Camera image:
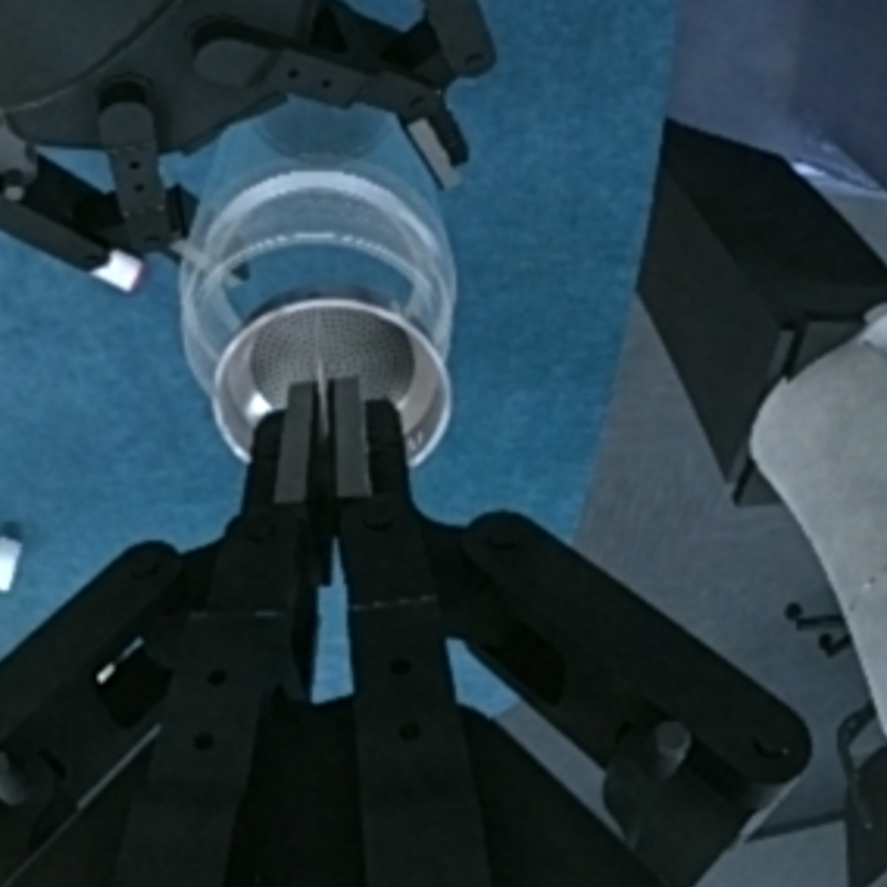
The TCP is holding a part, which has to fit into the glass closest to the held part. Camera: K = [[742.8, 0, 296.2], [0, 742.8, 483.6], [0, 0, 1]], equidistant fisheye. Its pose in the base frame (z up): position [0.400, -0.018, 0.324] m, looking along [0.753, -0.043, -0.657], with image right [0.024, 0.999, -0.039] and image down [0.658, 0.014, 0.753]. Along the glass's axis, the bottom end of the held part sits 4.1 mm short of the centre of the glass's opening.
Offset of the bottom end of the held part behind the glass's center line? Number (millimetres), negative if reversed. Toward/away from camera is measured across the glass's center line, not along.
2.3

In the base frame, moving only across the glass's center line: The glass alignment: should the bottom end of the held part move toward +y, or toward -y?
-y

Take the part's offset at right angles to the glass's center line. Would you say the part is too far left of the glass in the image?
No

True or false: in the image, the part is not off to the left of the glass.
True

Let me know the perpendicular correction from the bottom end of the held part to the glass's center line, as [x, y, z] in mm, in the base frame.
[-2.4, -3.8, 0.0]

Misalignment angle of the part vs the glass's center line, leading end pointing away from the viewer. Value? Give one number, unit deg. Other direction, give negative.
6

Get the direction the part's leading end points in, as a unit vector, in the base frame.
[0.10, 0.01, -0.99]

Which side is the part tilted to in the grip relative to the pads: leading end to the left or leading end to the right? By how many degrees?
Unclear from this view: probably between 20° left and 22° right. A closer look or another angle would help.
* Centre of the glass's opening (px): x=316, y=347
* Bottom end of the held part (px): x=332, y=366
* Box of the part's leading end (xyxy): [240, 285, 424, 438]
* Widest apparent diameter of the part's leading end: 184 px
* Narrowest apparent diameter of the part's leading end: 152 px
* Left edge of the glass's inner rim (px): x=196, y=346
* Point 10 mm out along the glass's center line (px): x=315, y=375
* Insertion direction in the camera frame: [0.04, -0.75, 0.66]
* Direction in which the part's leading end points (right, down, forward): [0.05, -0.68, 0.73]
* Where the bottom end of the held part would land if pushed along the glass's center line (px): x=332, y=355
